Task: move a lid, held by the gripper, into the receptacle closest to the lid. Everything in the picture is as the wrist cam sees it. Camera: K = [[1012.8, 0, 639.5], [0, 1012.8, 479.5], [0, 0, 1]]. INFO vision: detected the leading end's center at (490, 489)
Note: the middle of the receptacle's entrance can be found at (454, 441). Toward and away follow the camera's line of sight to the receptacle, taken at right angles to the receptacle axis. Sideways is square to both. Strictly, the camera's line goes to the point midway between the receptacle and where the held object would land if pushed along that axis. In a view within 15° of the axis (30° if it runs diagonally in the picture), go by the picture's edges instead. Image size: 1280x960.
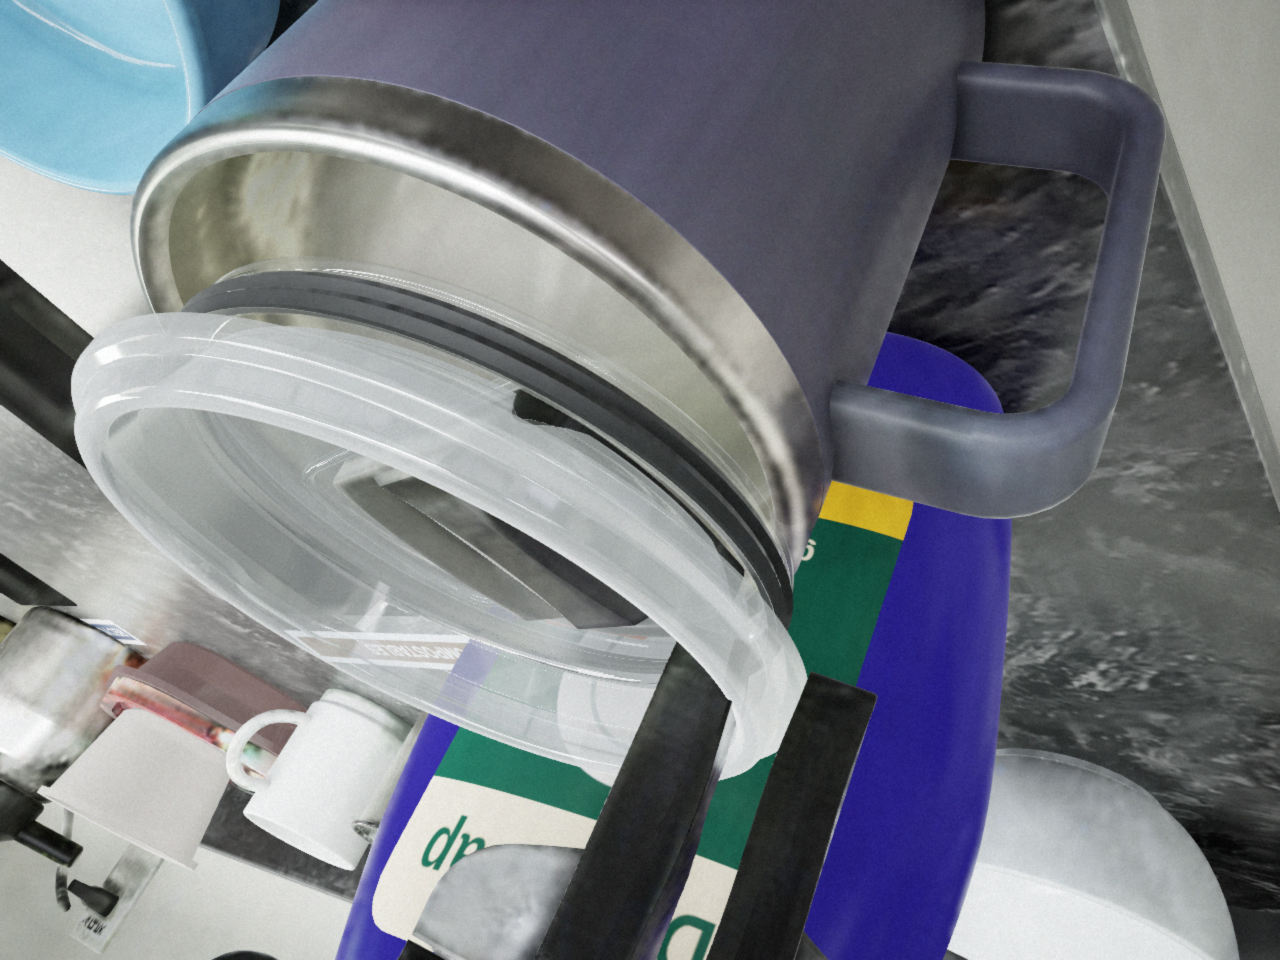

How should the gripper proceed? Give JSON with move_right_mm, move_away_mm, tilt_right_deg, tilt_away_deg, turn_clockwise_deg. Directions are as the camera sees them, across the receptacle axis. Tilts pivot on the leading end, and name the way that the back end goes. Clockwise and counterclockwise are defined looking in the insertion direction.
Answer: {"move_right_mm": -6.8, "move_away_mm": 0.2, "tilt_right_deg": -3, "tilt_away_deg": -2, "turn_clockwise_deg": 0}
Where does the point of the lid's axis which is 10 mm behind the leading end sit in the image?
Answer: (453, 557)
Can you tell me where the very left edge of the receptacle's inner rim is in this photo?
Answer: (148, 255)
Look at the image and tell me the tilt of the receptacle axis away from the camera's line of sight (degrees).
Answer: 63
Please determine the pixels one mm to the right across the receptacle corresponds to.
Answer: 8.1
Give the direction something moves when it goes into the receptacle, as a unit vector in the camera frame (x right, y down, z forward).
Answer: [0.39, -0.77, 0.51]
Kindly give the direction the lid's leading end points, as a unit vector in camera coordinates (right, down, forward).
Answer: [0.36, -0.80, 0.47]
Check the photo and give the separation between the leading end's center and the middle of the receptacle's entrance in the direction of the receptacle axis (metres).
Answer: 0.0033
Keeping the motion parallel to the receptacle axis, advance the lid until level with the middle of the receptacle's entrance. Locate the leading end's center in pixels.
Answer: (502, 469)
